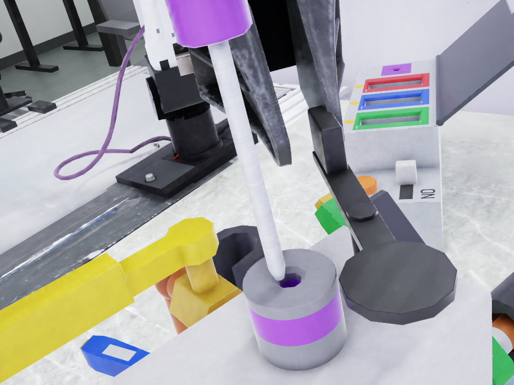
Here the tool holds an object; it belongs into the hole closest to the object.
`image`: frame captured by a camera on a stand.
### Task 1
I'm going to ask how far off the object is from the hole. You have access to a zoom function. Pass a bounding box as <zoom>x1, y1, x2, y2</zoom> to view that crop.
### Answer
<zoom>220, 190, 350, 320</zoom>
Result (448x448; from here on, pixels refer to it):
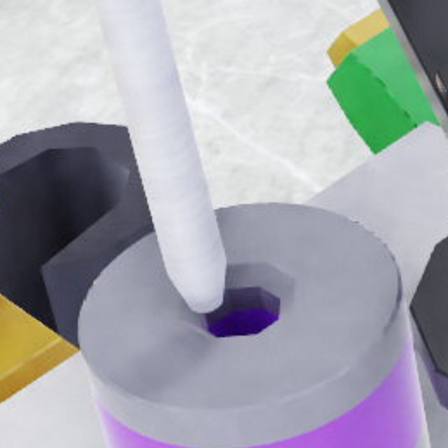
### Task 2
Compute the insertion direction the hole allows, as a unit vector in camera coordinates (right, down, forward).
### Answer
[0.20, 0.85, 0.48]
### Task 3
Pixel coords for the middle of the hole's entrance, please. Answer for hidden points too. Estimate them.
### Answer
[237, 299]
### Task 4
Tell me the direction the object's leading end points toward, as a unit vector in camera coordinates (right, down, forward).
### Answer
[0.23, 0.88, 0.42]
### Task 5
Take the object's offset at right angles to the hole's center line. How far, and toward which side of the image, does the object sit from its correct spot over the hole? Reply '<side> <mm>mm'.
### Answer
left 2.6mm
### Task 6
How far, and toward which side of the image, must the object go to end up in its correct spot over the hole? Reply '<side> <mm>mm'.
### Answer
right 2.6mm
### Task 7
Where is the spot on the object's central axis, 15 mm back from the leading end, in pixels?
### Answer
[167, 153]
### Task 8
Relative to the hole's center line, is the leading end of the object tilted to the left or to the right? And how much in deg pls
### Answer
1.5° right
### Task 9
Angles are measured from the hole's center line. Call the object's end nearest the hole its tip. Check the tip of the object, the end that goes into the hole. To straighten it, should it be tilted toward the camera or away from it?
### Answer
Away from it
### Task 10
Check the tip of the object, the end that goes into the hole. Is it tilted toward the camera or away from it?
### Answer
Toward the camera
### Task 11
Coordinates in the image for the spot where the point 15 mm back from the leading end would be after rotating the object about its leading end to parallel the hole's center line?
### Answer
[173, 158]
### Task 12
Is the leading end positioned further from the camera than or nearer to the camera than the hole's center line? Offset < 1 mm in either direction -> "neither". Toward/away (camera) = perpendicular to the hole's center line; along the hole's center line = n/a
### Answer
Nearer
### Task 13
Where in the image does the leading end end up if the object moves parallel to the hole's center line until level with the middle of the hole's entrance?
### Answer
[212, 327]
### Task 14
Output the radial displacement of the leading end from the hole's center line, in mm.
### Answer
4.0
